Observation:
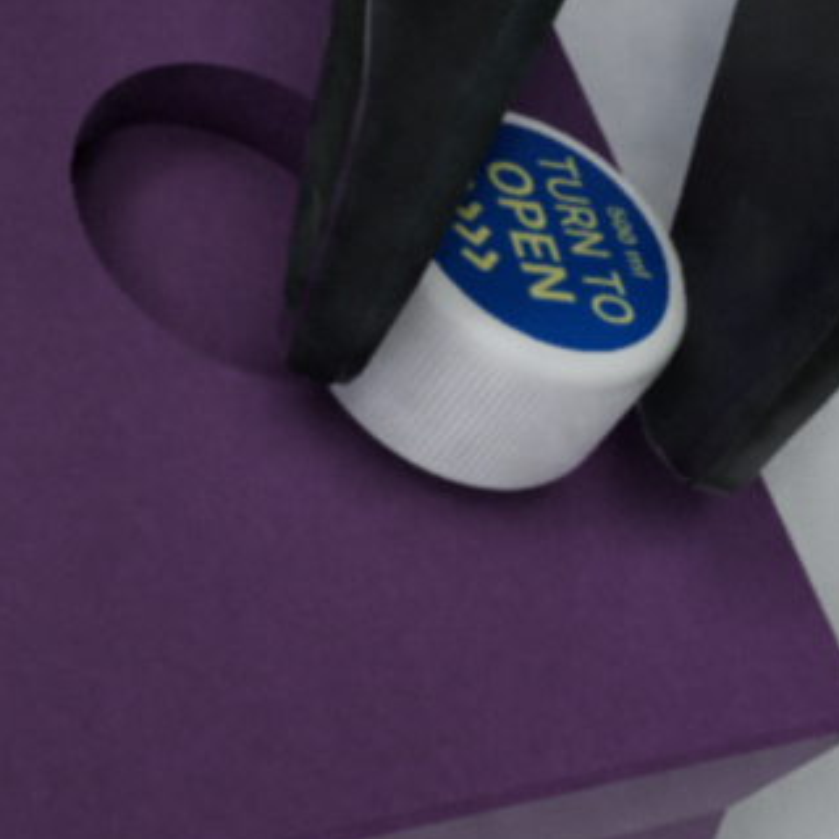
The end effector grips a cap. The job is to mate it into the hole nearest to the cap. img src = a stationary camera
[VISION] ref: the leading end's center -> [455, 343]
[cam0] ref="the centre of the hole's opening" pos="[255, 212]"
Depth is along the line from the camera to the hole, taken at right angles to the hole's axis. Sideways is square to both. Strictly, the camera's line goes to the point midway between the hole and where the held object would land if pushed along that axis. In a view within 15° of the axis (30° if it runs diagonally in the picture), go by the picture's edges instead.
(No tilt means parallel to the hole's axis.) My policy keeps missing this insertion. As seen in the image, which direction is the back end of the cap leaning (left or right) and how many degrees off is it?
Left, 5 degrees

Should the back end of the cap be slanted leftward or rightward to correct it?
It should be slanted rightward.

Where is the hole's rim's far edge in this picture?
[344, 124]

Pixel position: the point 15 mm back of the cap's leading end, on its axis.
[535, 236]

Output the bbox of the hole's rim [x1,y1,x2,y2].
[72, 63, 422, 380]

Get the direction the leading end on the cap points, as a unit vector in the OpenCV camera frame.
[-0.44, 0.67, 0.61]

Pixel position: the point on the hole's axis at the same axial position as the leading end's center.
[268, 194]

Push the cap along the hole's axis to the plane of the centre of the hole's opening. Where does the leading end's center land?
[440, 358]
